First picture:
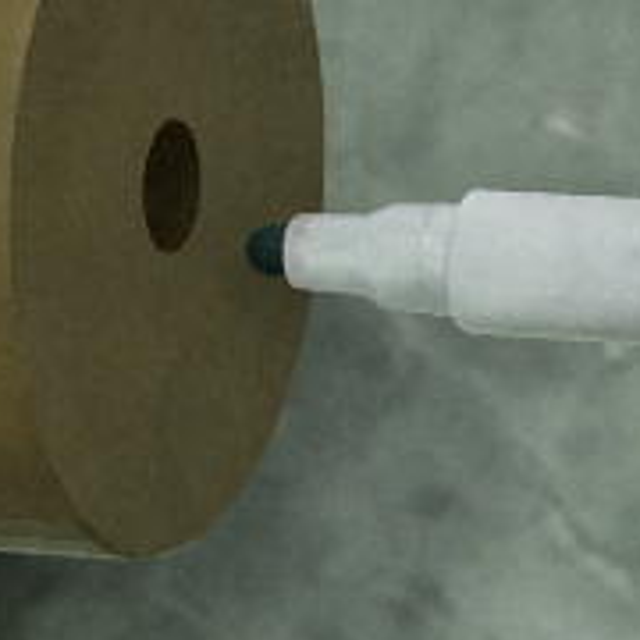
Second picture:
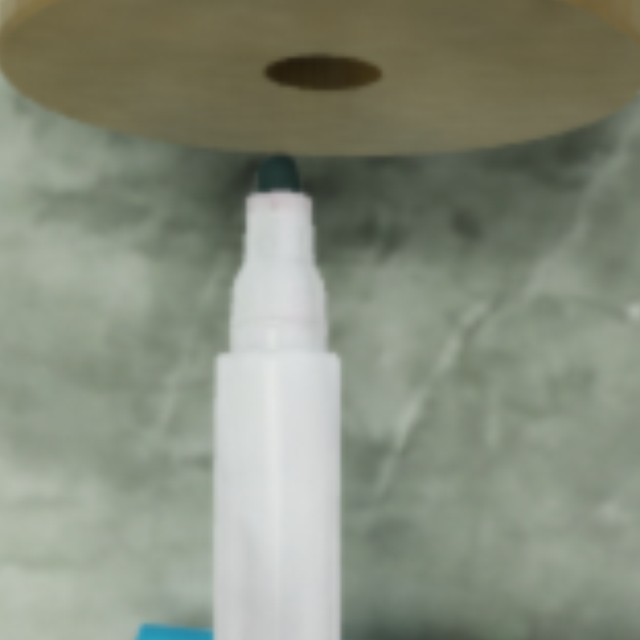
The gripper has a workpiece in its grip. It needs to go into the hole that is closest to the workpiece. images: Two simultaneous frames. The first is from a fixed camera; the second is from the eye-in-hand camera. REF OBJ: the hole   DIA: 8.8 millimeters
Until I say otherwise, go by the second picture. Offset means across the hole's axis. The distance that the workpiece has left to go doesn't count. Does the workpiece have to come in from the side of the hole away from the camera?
Yes

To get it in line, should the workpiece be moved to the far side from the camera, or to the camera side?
To the camera side, 2.1 mm.

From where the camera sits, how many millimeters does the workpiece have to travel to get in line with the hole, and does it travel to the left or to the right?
3.1 mm, to the right

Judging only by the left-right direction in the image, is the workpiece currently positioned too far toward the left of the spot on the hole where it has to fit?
Yes
